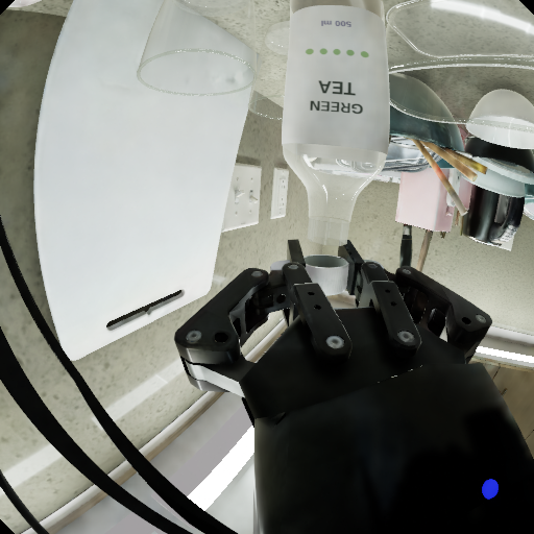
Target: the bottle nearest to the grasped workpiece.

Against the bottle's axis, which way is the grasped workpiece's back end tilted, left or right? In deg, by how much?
Right, 4 deg

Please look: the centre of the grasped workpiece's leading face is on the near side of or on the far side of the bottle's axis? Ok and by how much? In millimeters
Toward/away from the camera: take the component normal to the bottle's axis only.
Unclear from this view: somewhere between 10 mm to the near side and 4 mm to the far side. A closer look or another angle would help.
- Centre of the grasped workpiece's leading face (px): [324, 260]
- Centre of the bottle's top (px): [326, 240]
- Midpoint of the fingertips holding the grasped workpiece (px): [317, 252]
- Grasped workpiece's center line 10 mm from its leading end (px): [323, 276]
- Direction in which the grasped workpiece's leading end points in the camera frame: [-0.01, -0.95, -0.31]
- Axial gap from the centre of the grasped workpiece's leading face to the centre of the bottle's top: 11 mm
